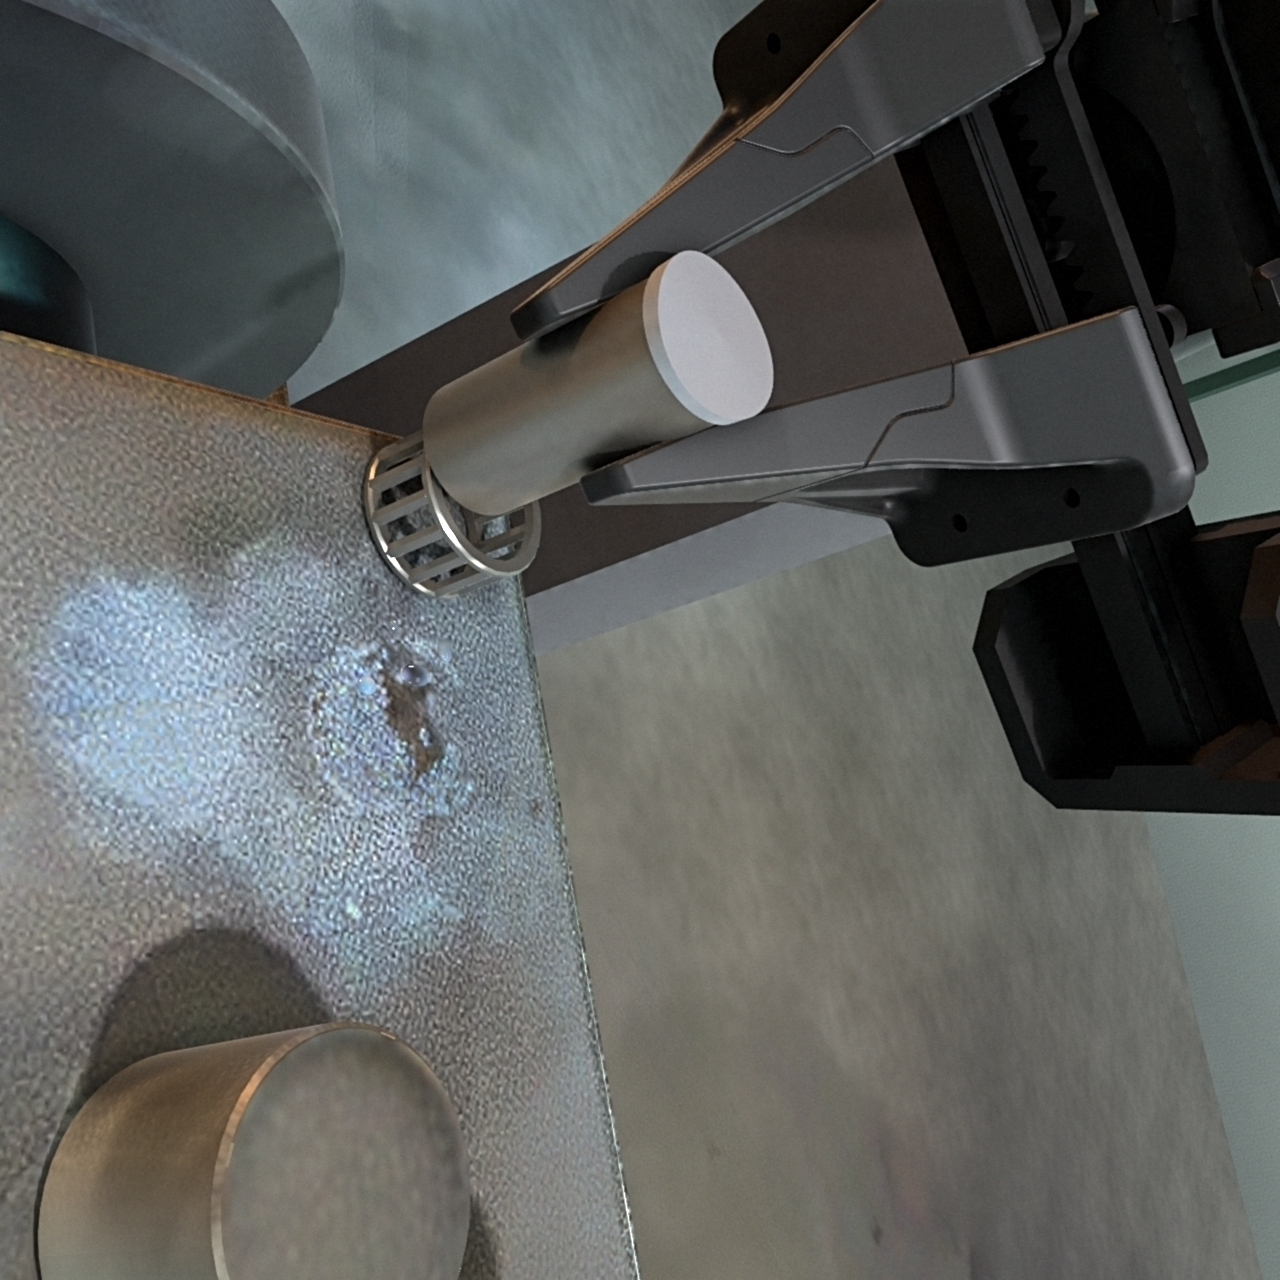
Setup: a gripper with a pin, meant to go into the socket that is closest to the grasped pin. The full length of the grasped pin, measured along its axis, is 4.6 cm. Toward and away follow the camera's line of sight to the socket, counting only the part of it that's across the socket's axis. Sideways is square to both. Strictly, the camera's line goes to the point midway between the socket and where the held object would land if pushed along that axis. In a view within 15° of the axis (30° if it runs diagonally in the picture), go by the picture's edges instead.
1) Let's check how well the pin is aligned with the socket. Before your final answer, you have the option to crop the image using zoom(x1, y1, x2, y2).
zoom(370, 150, 920, 700)
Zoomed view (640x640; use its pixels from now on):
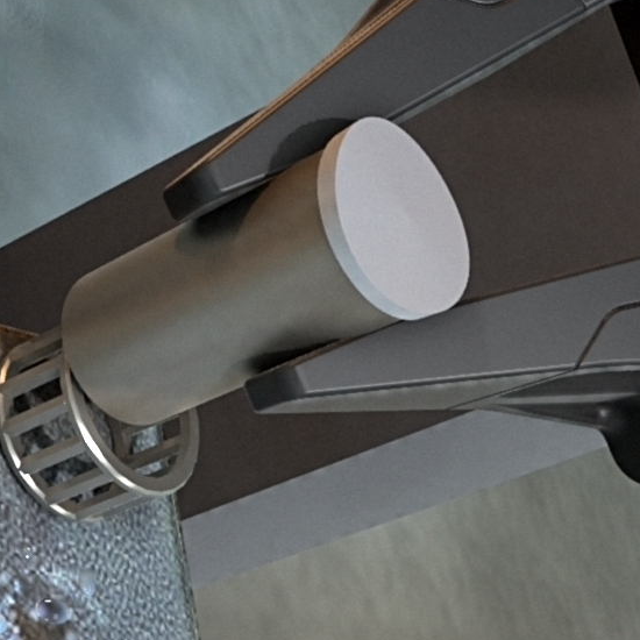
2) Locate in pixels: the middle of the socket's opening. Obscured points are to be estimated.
[136, 400]
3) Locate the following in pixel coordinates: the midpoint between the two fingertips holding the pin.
[223, 308]
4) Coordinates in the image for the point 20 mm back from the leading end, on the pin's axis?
[235, 295]
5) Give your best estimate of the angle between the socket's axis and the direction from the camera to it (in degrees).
54.3
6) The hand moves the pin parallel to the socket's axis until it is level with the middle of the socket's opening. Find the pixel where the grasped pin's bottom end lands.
[109, 354]
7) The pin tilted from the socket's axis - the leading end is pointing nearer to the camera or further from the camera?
Further
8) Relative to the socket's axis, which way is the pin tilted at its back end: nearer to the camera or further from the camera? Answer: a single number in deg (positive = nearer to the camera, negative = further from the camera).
8.5
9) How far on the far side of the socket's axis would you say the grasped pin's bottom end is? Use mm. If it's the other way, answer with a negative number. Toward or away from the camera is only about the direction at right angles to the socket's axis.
-1
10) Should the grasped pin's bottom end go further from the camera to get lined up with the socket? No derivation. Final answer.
Yes
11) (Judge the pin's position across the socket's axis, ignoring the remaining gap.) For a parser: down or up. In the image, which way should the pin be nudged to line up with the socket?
down
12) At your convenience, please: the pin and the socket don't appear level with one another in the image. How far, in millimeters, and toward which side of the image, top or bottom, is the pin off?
Toward the top, 6 mm
